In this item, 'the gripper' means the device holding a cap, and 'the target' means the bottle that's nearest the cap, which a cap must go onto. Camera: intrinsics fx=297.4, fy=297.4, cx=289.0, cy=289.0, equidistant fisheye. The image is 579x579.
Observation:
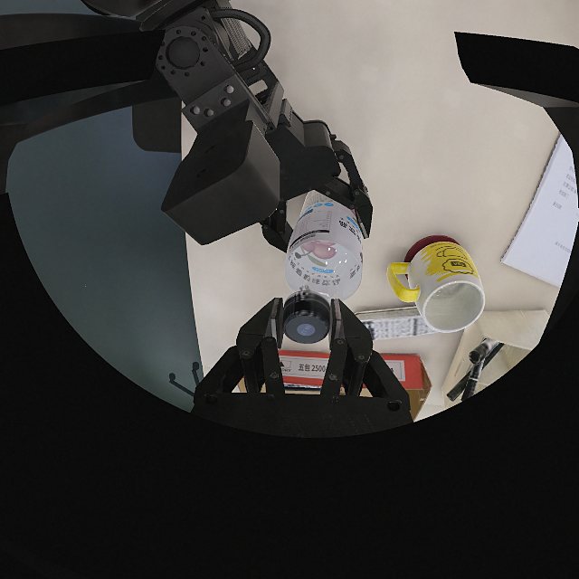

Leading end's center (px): (306, 307)
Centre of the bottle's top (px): (318, 305)
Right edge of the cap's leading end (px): (330, 309)
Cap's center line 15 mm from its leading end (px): (306, 323)
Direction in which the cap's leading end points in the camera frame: [0.08, -0.65, 0.76]
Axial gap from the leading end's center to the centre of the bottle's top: 9.5 mm
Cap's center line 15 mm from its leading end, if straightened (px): (304, 323)

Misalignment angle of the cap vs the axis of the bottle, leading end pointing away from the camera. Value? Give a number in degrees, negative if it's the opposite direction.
-2

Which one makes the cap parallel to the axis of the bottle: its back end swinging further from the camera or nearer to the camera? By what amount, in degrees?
2° nearer

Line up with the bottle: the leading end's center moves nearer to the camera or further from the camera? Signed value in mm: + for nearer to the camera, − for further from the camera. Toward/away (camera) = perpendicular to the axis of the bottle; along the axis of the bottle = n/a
-5.0

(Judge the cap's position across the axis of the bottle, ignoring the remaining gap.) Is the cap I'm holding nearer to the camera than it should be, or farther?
It's nearer than it should be.

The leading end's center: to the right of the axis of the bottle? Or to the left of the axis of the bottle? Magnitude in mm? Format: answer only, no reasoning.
7.4 mm left

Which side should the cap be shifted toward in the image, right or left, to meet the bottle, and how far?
Right, 7.4 mm

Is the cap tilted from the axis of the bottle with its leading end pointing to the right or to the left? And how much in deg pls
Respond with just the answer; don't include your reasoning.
5° left
